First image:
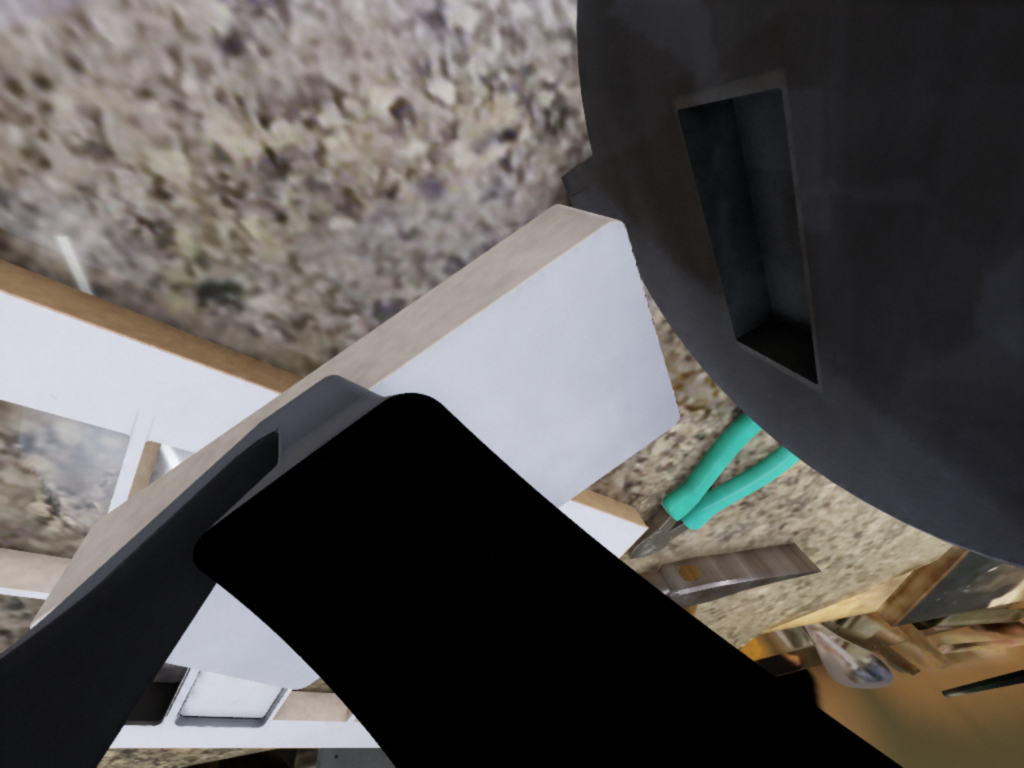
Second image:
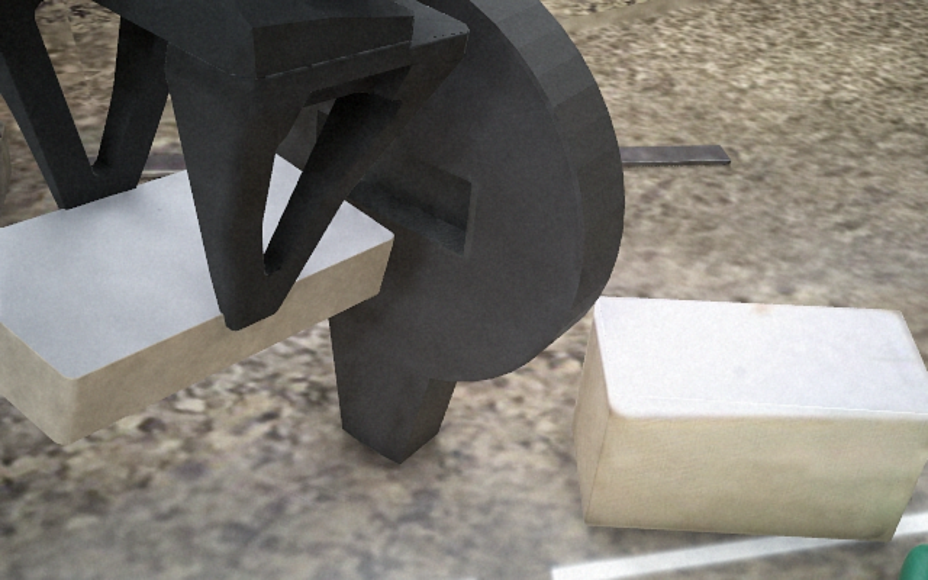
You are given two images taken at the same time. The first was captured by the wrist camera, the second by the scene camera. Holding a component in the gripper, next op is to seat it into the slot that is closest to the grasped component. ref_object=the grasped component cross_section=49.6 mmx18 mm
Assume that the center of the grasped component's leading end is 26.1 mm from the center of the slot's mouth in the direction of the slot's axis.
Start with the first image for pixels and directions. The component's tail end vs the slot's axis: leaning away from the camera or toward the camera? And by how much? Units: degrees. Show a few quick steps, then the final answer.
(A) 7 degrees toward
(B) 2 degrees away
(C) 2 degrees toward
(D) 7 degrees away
If it were straight, the component would be seen about 77° from end-on
It's seen about 70° from end-on
Its tail end leans 77 - 70 = 7° toward the camera, so its leading end points away from the camera
=> A
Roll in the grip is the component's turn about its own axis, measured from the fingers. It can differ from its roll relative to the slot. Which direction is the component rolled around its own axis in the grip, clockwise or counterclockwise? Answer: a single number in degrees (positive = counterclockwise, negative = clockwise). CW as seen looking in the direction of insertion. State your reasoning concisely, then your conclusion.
Across its leading end, its midline runs from (589, 205) to (655, 398)
Square in the fingers, that would run from (583, 204) to (661, 403)
So it's rolled about 5° clockwise
=> -5
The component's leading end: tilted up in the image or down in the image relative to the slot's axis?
Up
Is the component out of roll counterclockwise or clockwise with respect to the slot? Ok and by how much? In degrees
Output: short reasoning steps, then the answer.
Across its leading end, its midline runs from (589, 205) to (655, 398)
Matched to the slot, that would run from (581, 204) to (663, 404)
So it's rolled about 7° clockwise
=> Clockwise, 7 degrees
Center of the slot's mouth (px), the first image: (751, 255)
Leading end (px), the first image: (629, 321)
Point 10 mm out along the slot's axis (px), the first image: (705, 283)
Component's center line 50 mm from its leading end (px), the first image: (423, 465)
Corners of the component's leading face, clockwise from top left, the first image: (563, 199), (623, 214), (682, 419), (632, 380)
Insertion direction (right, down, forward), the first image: [0.84, -0.53, -0.10]
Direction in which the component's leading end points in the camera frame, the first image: [0.82, -0.57, 0.02]
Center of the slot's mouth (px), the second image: (389, 182)
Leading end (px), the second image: (322, 217)
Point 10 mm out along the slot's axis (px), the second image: (365, 195)
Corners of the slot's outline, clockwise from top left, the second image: (317, 109), (472, 183), (463, 256), (314, 181)
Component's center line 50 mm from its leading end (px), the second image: (180, 273)
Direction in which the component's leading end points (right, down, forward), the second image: [0.59, -0.31, 0.74]
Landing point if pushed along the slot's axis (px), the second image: (384, 182)
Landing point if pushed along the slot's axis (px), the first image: (747, 247)
